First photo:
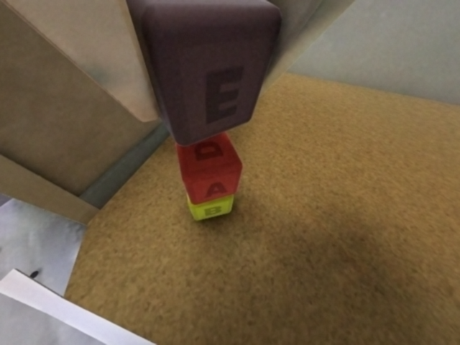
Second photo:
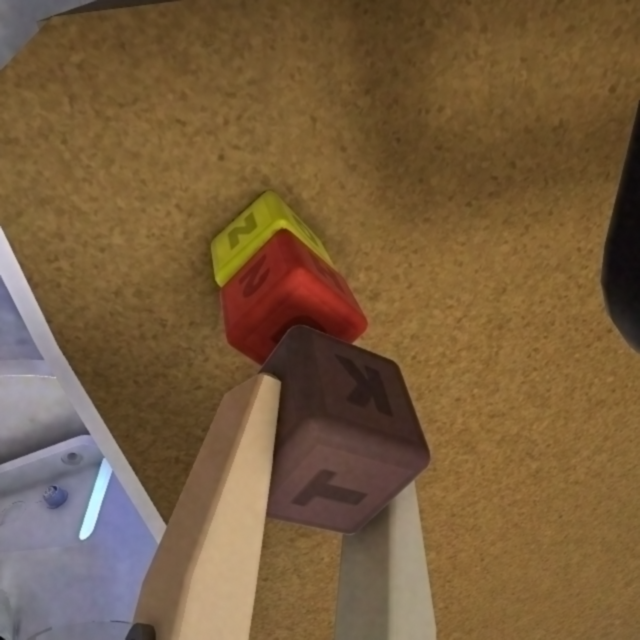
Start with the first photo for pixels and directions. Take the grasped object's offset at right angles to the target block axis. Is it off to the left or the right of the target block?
left
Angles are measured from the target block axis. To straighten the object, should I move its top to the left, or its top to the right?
Top to the left
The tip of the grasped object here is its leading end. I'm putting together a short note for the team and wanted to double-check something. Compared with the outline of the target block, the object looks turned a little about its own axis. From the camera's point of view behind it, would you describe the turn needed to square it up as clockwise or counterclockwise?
Clockwise
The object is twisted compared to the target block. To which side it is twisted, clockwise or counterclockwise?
Counterclockwise
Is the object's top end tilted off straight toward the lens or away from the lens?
Toward the lens, 7 degrees.
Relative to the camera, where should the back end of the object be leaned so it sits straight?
Away from the camera
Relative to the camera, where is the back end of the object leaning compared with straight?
Toward the camera
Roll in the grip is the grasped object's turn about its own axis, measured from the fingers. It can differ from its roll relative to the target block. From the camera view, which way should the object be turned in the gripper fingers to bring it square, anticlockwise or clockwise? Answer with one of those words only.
clockwise
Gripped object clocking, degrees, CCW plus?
+6°
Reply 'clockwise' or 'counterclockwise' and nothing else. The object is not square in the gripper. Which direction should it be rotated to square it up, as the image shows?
clockwise
